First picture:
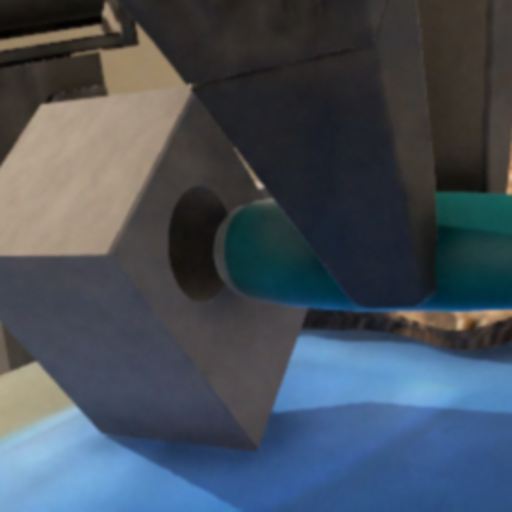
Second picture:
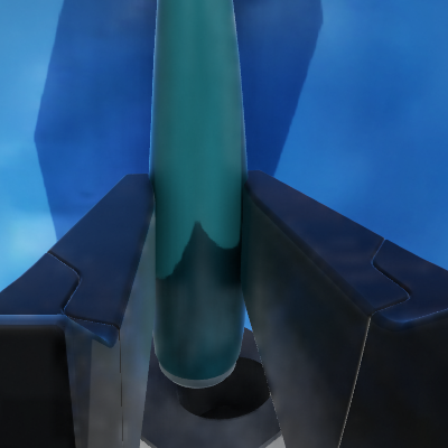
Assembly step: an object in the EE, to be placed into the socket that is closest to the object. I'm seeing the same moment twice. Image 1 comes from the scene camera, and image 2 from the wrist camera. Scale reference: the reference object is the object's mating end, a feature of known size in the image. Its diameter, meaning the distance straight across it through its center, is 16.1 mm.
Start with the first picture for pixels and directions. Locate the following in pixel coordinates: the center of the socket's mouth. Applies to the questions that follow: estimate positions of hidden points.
(201, 243)
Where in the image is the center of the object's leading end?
(235, 250)
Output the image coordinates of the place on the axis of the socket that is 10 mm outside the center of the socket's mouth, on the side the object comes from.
(259, 242)
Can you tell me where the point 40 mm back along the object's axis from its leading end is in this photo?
(481, 251)
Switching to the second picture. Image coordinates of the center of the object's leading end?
(197, 370)
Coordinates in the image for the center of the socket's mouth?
(224, 386)
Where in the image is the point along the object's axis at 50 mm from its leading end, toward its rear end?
(197, 98)
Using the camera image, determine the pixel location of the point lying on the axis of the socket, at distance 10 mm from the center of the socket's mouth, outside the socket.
(219, 342)
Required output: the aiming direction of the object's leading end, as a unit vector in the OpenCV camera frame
[0.06, 0.94, 0.34]
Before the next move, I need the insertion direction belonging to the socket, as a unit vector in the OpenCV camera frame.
[0.18, 0.93, 0.32]
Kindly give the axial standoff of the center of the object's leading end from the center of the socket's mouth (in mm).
3 mm
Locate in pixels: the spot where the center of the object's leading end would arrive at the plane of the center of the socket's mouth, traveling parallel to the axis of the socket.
(199, 382)
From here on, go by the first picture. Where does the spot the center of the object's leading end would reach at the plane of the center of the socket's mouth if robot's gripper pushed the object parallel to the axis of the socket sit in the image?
(219, 250)
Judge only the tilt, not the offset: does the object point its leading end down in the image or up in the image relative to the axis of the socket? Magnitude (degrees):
up, 1 degree
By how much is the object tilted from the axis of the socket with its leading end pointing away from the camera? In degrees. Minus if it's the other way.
7
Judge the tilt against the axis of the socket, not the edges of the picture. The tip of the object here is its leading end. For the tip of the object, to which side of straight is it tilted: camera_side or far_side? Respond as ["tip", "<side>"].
["tip", "far_side"]
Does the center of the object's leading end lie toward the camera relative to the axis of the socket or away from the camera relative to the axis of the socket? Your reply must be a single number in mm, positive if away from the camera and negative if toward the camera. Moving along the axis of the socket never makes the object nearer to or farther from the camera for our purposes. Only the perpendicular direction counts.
5
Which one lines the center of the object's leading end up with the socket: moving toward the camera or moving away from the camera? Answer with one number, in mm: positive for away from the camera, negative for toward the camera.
-5
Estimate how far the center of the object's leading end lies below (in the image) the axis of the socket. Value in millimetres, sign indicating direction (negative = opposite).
1
